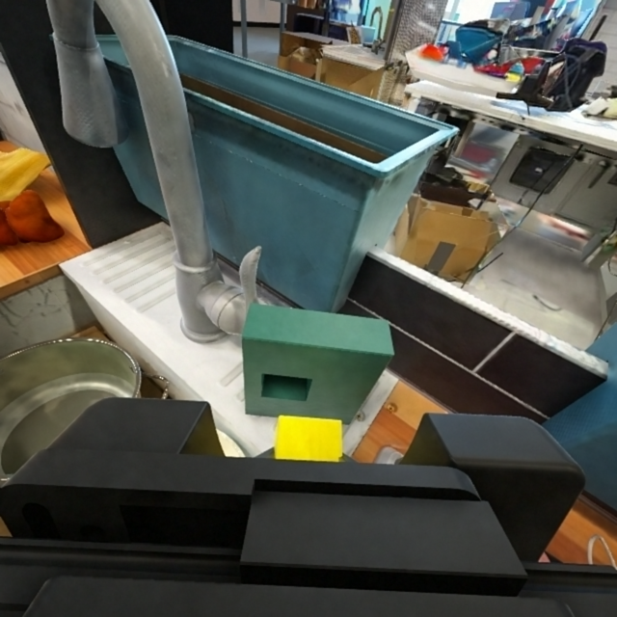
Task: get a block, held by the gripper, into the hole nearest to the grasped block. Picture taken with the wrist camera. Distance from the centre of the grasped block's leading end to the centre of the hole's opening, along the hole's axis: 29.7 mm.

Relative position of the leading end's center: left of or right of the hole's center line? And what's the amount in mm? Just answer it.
13.2 mm right
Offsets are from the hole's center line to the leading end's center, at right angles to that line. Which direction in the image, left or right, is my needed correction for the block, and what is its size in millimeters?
Left, 13.2 mm
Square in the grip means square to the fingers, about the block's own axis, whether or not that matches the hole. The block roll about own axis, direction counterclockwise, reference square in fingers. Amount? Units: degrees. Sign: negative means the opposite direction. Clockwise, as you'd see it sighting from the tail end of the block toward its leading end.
-7
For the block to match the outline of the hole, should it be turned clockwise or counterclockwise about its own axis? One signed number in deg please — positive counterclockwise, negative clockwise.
1
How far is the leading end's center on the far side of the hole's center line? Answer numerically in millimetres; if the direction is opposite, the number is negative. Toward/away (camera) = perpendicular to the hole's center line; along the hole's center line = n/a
-20.6
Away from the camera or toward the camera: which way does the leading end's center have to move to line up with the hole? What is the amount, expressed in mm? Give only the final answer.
20.6 mm away
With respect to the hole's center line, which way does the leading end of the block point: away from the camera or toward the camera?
toward
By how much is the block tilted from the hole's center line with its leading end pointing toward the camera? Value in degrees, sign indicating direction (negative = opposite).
8
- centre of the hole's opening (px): [285, 388]
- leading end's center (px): [306, 424]
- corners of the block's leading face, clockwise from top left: [279, 415], [341, 420], [328, 433], [275, 429]
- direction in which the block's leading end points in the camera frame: [0.04, -0.82, 0.57]
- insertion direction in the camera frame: [0.05, -0.73, 0.68]
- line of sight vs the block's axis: 77 deg
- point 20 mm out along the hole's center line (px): [281, 420]
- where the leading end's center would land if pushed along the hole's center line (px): [308, 372]
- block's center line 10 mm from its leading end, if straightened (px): [305, 445]
